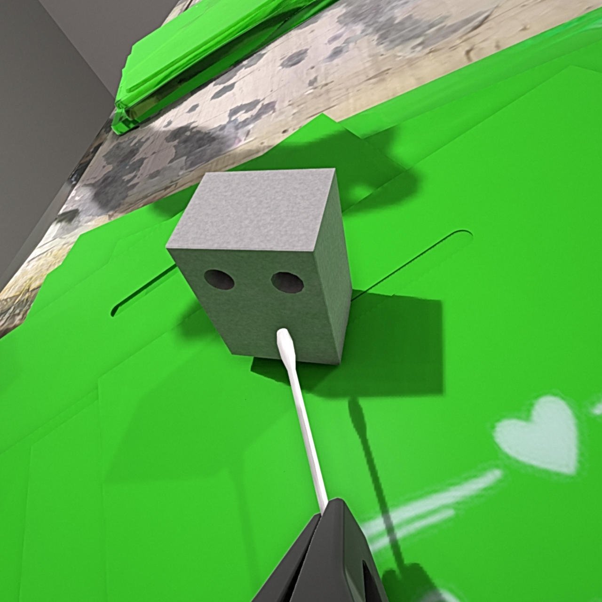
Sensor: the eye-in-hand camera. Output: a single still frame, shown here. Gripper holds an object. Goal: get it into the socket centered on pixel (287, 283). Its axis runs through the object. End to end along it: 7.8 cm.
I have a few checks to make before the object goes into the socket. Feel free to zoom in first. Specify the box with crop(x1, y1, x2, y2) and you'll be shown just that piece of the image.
crop(180, 220, 390, 430)
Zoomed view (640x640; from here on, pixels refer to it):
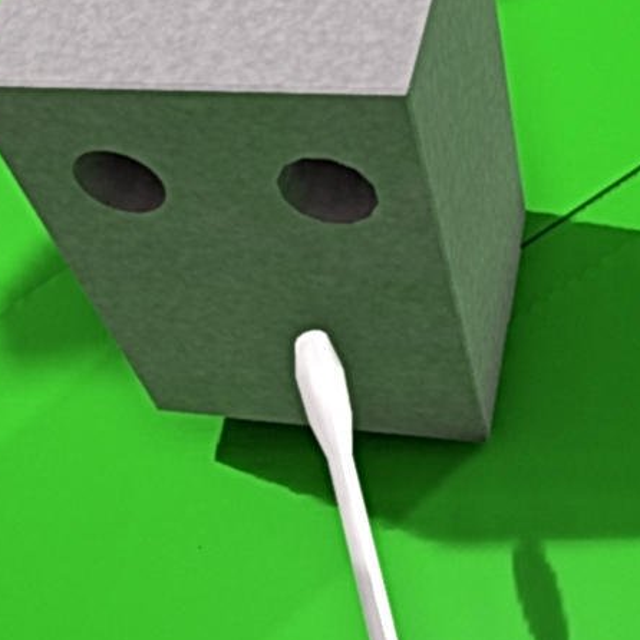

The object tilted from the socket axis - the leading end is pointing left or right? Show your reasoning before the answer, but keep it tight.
Leading end at (309, 331)
30 mm back along its center line: (371, 589)
If it were straight, that would be at (234, 598)
The difference has a component of 127.9 px right
At about 10.73 px/mm, that's 127.9 / 10.73 = 11.9 mm
Its rear end leans asin(11.9 / 30) = 23° that way, so its leading end points left
Answer: Left

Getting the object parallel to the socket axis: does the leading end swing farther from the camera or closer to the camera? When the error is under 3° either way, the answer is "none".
Closer

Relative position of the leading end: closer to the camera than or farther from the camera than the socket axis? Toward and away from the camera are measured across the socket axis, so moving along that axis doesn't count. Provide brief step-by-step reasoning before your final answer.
Leading end at (309, 331), socket at (327, 191)
Gap along the axis ≈ 6.2 mm
Pushed straight in, it lands at (322, 285)
Its miss has a component of 90.4 px farther from the camera
Scale that way ≈ 5.44 px/mm
Offset = 90.4 / 5.44 = 16.6 mm
Answer: Farther

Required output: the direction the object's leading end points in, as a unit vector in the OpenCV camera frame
[-0.22, -0.75, 0.62]

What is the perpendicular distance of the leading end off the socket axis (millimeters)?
16.8
